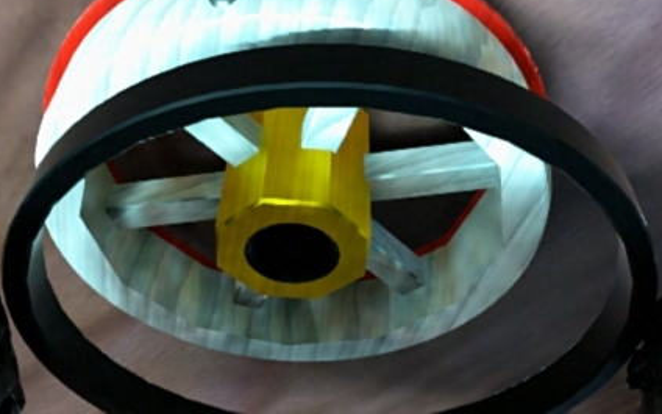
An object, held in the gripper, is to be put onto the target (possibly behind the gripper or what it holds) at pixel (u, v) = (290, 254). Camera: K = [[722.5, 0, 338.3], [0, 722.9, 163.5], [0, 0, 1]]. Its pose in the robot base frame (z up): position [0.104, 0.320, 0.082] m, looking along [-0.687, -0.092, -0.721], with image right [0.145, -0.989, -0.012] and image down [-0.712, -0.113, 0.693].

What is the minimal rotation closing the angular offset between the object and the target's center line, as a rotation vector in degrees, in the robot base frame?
[0, 0, 0]

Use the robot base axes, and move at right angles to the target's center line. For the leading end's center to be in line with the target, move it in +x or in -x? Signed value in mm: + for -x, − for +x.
0.3

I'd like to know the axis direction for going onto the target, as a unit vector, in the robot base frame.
[0.00, 0.00, -1.00]

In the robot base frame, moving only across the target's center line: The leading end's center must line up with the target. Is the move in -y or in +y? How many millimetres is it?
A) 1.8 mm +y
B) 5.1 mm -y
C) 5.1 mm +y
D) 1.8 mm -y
C

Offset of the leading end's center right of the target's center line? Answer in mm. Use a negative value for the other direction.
5.1

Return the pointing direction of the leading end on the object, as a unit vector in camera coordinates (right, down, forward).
[0.01, -0.70, 0.72]

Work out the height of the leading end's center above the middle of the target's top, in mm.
5.2 mm

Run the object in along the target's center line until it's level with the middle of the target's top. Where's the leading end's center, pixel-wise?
(331, 257)
